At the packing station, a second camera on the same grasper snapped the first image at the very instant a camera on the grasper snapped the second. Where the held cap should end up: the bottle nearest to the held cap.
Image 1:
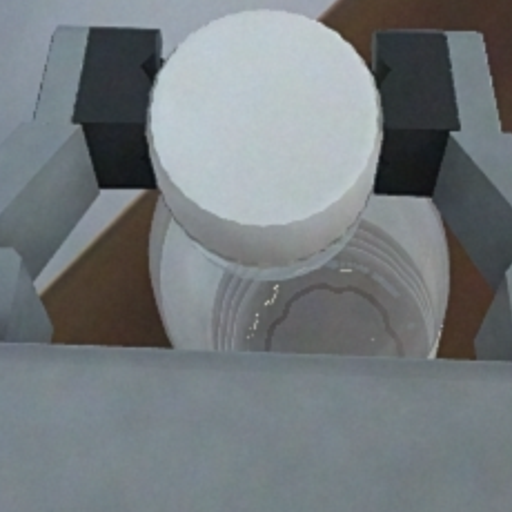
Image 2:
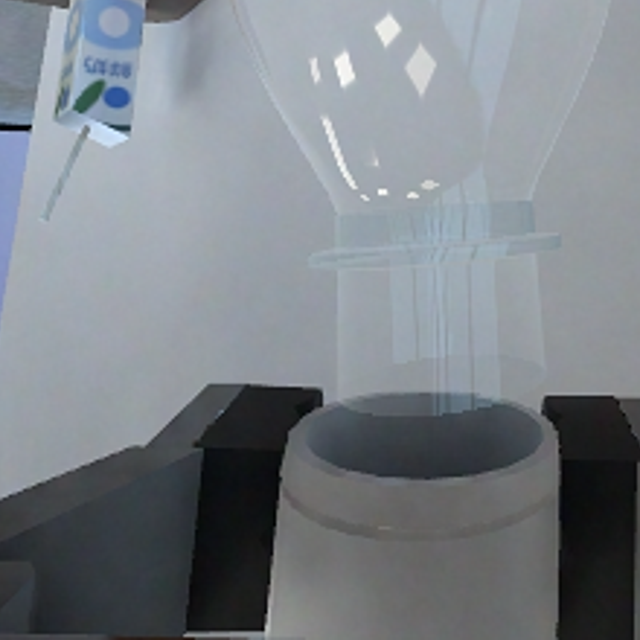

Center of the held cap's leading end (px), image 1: (265, 157)
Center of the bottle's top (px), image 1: (267, 171)
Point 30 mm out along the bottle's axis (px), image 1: (241, 98)
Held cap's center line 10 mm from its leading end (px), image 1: (264, 132)
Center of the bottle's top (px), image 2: (438, 258)
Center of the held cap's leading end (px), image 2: (426, 427)
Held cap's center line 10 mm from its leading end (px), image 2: (420, 530)
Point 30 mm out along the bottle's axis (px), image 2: (449, 526)
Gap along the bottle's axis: 18.3 mm
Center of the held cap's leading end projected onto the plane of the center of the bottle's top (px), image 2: (421, 262)
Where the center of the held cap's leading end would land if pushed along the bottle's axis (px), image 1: (279, 196)

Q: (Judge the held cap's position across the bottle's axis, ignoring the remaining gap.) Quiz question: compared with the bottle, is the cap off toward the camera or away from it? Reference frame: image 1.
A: Toward it

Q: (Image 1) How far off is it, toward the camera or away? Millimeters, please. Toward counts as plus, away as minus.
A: +4.5 mm

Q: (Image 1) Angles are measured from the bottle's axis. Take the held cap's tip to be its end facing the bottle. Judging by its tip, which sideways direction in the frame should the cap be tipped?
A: Right

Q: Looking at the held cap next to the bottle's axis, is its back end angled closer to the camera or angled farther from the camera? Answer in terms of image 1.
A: Closer

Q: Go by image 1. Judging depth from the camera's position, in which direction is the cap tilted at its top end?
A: Toward the camera's position

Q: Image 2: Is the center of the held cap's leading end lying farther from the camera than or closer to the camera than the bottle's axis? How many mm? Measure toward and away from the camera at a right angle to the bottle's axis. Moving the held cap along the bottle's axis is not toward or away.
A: 3.9 mm closer

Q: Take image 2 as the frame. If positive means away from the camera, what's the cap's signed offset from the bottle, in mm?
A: -3.9 mm

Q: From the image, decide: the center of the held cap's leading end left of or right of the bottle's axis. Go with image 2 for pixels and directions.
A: Left

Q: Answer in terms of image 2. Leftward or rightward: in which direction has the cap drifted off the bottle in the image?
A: Leftward
